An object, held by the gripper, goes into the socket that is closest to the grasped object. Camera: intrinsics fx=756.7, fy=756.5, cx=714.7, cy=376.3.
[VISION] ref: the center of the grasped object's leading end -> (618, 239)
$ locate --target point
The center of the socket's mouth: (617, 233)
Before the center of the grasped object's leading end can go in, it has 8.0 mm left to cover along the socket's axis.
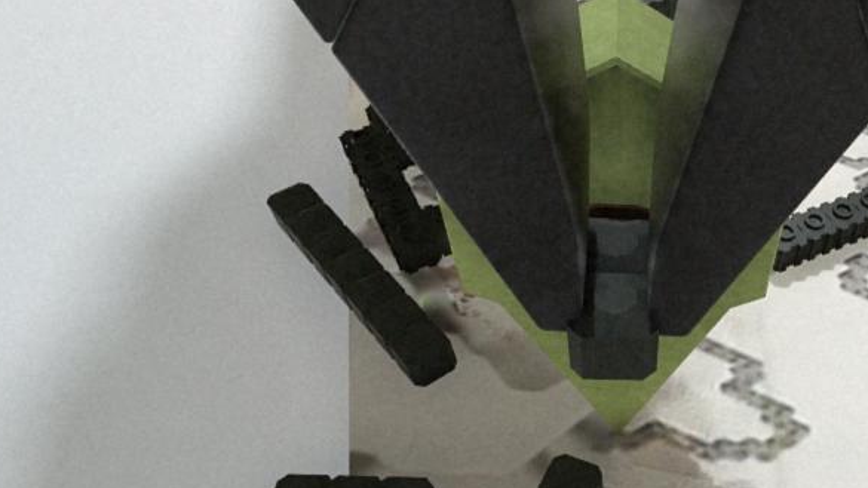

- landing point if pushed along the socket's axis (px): (619, 186)
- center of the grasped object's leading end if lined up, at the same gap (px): (616, 284)
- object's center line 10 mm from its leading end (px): (615, 310)
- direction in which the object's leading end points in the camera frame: [-0.05, -0.81, 0.59]
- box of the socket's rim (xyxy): [575, 207, 657, 258]
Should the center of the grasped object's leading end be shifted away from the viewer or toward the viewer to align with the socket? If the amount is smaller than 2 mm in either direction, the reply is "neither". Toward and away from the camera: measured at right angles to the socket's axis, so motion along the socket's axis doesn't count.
away
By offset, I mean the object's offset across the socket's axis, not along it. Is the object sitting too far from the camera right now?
No
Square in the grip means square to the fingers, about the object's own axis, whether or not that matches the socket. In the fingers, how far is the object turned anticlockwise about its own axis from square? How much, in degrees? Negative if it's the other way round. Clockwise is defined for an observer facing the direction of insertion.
2
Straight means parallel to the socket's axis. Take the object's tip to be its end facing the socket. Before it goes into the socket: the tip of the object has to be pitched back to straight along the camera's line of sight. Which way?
Toward the lens
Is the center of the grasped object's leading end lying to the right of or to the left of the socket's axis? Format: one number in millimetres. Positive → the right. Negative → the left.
0
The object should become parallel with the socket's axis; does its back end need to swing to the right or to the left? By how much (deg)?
right, 1 deg
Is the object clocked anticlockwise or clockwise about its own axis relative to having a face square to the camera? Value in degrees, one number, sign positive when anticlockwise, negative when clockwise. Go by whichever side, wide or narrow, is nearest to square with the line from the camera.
2
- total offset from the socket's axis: 7 mm
